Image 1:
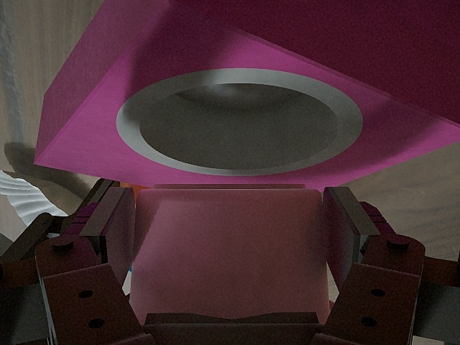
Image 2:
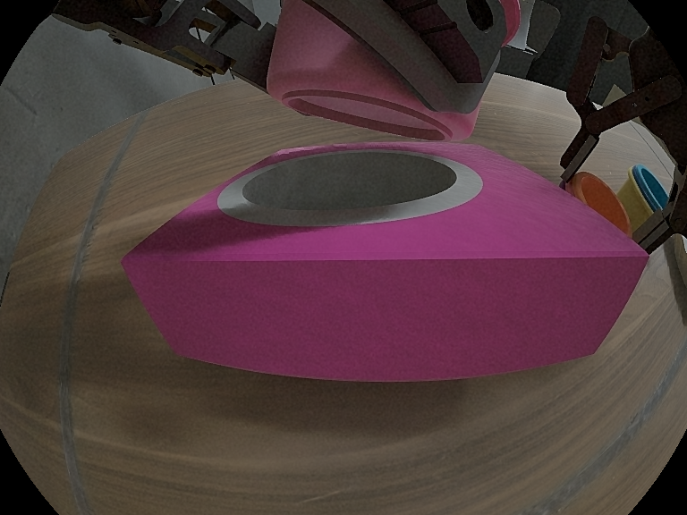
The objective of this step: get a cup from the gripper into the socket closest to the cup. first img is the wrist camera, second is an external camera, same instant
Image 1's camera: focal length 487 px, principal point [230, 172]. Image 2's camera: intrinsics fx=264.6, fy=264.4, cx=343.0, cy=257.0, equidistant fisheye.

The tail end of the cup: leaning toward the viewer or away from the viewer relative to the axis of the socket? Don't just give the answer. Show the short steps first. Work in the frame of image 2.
If it were straight, the cup would be seen about 87° from end-on
It's seen about 98° from end-on
Its tail end leans 98 - 87 = 11° away from the viewer, so its leading end points toward the viewer
So: Away

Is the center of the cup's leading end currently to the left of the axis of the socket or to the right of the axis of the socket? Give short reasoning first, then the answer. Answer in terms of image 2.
Leading end at [366, 119], socket at [348, 170]
Gap along the axis ≈ 14.9 mm
Pushed straight in, it lands at [369, 169]
Its miss has a component of 21.1 px to the right
Scale that way ≈ 3.38 px/mm
Offset = 21.1 / 3.38 = 6.2 mm
So: Right

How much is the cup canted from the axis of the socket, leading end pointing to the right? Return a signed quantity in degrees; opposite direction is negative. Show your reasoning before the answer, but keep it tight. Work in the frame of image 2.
Leading end at [366, 119]
10 mm back along its center line: [374, 87]
If it were straight, that would be at [364, 85]
The difference has a component of 10.1 px to the right
At about 3.59 px/mm, that's 10.1 / 3.59 = 2.8 mm
Its tail end leans asin(2.8 / 10) = 16° that way, so its leading end points to the left
So: -16
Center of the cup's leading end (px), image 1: [229, 184]
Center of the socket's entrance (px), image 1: [239, 134]
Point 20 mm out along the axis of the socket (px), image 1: [239, 194]
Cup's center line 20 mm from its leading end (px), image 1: [229, 246]
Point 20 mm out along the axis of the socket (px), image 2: [342, 103]
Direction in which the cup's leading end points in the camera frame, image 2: [-0.21, 0.90, 0.38]
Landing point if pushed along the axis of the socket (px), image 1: [229, 141]

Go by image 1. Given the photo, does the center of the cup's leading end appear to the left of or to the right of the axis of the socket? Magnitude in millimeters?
3.1 mm left
